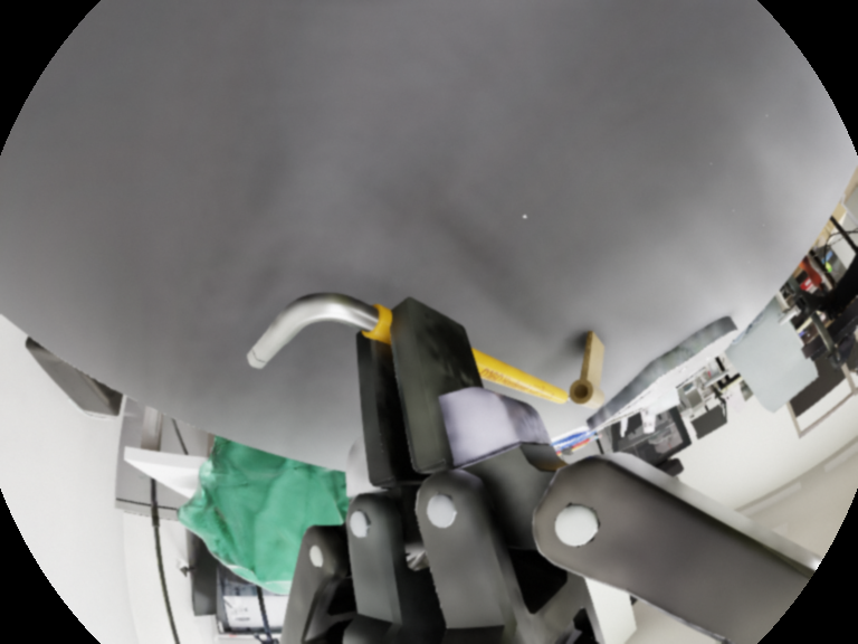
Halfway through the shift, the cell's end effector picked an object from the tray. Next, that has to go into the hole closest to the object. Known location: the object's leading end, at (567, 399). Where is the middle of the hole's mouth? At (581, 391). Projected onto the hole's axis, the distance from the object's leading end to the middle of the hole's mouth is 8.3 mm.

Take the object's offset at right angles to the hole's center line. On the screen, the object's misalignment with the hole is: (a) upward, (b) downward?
(b) downward
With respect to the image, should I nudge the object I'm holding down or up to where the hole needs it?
up
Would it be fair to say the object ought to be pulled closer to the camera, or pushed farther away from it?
pulled
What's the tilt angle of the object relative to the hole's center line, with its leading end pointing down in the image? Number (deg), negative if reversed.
0.5
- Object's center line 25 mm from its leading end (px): (553, 393)
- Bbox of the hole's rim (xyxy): [574, 384, 588, 398]
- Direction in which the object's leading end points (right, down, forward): [0.65, 0.31, 0.69]
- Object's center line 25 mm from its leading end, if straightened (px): (553, 394)
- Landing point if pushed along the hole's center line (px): (571, 400)
